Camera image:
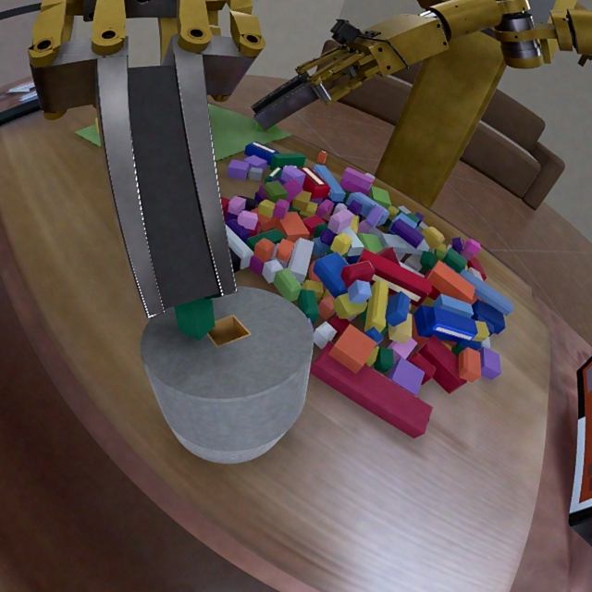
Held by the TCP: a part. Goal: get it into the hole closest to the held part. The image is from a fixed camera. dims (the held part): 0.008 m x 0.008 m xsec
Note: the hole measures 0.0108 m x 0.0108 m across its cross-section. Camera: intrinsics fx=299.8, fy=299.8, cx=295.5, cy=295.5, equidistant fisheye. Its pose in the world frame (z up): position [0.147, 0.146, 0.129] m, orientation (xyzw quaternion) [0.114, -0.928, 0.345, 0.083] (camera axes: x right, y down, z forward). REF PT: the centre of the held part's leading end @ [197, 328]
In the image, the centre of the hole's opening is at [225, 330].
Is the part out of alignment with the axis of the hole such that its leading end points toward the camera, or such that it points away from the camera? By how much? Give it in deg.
0°
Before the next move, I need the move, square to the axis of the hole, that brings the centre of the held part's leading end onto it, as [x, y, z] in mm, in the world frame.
[-7.7, -4.2, 0.4]
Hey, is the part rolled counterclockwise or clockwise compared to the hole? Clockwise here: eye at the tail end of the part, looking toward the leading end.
Counterclockwise
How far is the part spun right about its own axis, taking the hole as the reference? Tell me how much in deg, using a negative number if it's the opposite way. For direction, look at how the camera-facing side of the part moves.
28
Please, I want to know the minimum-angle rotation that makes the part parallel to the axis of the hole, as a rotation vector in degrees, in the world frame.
[0, -1, 0]
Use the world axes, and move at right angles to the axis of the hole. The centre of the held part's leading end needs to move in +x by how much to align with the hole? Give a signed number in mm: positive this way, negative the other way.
-7.7
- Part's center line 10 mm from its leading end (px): [192, 301]
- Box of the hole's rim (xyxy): [203, 316, 249, 346]
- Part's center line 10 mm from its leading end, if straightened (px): [193, 301]
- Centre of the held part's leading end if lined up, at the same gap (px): [225, 324]
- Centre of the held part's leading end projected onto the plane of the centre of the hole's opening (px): [198, 334]
